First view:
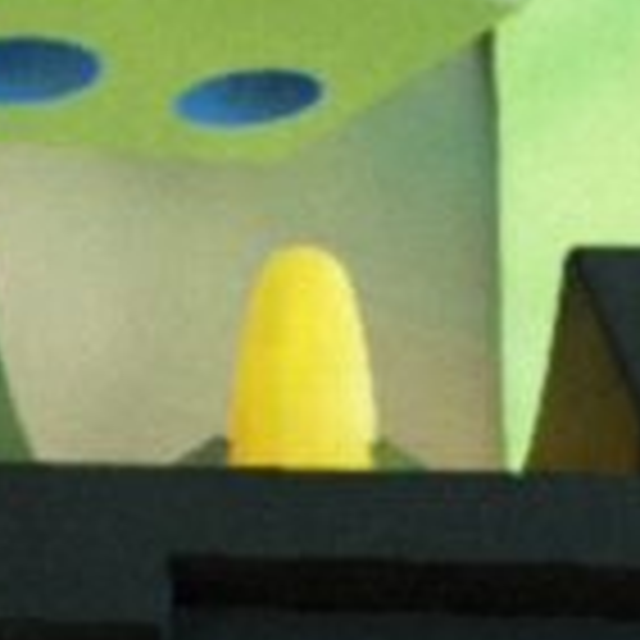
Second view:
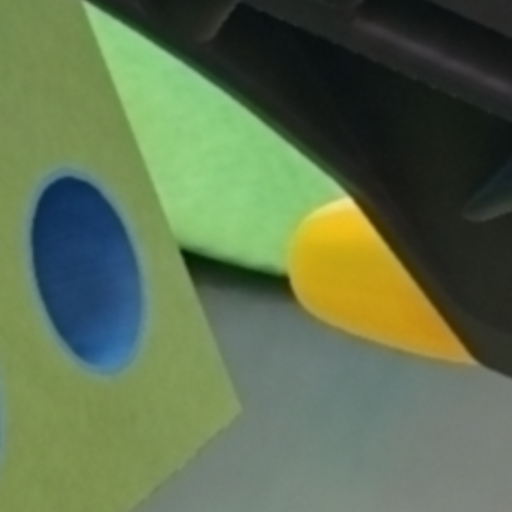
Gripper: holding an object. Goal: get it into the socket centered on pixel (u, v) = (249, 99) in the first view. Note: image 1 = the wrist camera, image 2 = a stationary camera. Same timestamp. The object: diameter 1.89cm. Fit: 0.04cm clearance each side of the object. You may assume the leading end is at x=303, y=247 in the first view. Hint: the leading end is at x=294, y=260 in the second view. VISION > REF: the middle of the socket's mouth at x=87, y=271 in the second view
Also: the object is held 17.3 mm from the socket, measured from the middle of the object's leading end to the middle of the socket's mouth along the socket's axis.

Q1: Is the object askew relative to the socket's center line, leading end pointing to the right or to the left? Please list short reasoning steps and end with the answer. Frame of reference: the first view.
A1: Leading end at x=303, y=247
20 mm back along its center line: x=301, y=413
If it were straight, that would be at x=326, y=413
The difference has a component of 24.6 px to the left
At about 7.82 px/mm, that's 24.6 / 7.82 = 3.1 mm
Its rear end leans asin(3.1 / 20) = 9° that way, so its leading end points to the right
So: Right

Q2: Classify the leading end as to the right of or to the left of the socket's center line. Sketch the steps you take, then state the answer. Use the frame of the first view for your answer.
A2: Leading end at x=303, y=247, socket at x=249, y=99
Gap along the axis ≈ 17.3 mm
Pushed straight in, it lands at x=286, y=122
Its miss has a component of 33.0 px to the right
Scale that way ≈ 7.07 px/mm
Offset = 33.0 / 7.07 = 4.7 mm
So: Right

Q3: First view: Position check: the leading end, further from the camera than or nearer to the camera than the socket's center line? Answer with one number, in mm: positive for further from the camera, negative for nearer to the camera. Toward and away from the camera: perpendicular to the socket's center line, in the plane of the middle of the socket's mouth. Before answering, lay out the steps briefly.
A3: The first view: leading end at x=303, y=247, socket at x=249, y=99
The second view: leading end at x=294, y=260, socket at x=87, y=271
Let g be the gap along the axis, d the offset away from the first view's camera, and s the offset to the right in the first view
s ≈ 4.7 mm
In the first view it looks 20.1 mm out along the axis: 0.94 g + 0.35 d - 0.01 s = 20.1
In the second view it looks 4.1 mm across the axis (down is positive): 0.67 d - 0.74 s = 4.1
Solving: g = 17.2 mm, d = 11.3 mm
So: 11.3

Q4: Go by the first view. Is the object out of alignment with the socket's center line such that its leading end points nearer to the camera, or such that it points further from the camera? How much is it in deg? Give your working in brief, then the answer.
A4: If it were straight, the object would be seen about 77° from end-on
It's seen about 91° from end-on
Its rear end leans 91 - 77 = 14° further from the camera, so its leading end points nearer to the camera
So: 14° nearer
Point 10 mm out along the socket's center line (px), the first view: x=258, y=172
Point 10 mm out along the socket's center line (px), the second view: x=169, y=250
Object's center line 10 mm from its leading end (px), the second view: x=384, y=265
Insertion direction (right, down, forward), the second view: [-0.87, 0.18, 0.46]
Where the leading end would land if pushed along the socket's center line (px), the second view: x=154, y=295

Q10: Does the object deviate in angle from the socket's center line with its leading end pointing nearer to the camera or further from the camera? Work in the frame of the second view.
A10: Nearer

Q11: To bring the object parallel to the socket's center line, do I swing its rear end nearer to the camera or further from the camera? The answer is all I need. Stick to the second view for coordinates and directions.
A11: Nearer
